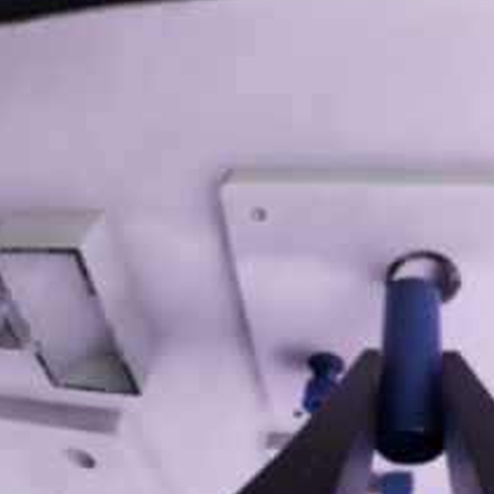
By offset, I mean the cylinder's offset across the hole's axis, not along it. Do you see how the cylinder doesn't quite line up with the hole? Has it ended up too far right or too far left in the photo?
It's ended up too far left.
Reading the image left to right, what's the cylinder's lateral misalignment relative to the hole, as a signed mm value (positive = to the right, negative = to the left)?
-3 mm
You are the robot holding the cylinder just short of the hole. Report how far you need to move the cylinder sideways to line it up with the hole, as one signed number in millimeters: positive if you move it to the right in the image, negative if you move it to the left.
+3 mm
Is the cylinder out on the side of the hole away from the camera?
No
